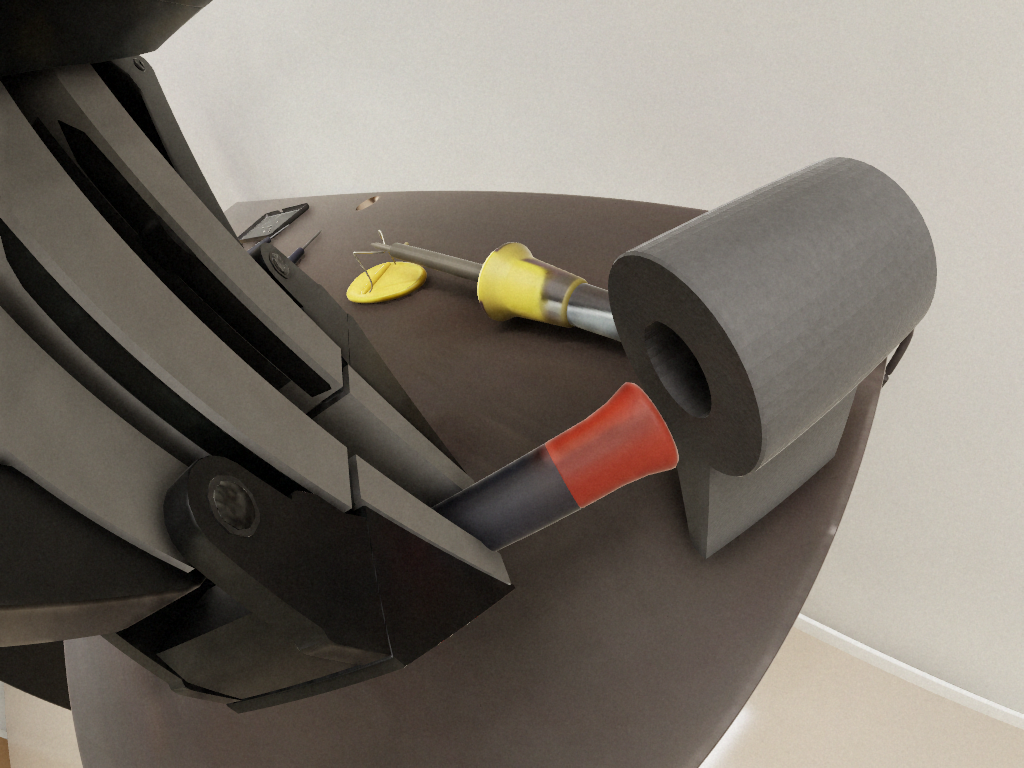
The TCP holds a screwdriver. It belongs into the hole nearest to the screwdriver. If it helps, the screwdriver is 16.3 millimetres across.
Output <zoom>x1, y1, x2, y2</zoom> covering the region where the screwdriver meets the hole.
<zoom>400, 160, 800, 560</zoom>
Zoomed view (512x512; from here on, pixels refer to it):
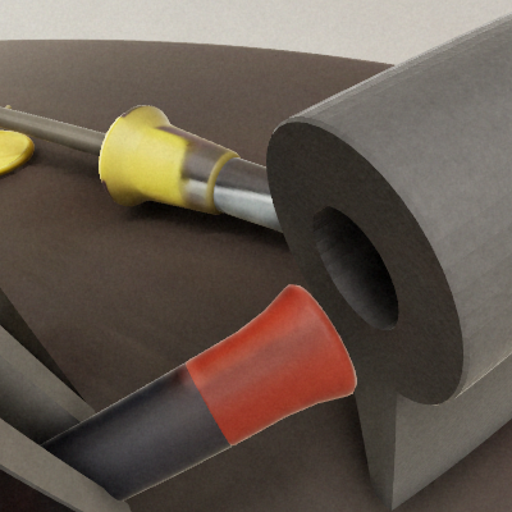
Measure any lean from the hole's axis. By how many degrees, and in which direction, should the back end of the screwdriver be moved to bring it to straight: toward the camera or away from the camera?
5°, toward the camera
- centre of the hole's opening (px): (353, 269)
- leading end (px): (325, 336)
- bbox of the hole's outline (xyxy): [313, 206, 398, 330]
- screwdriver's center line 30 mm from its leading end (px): (123, 450)
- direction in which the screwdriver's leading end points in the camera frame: [0.87, -0.49, -0.04]
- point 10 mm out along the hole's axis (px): (291, 307)
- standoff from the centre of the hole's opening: 7.8 mm
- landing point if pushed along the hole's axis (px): (372, 306)
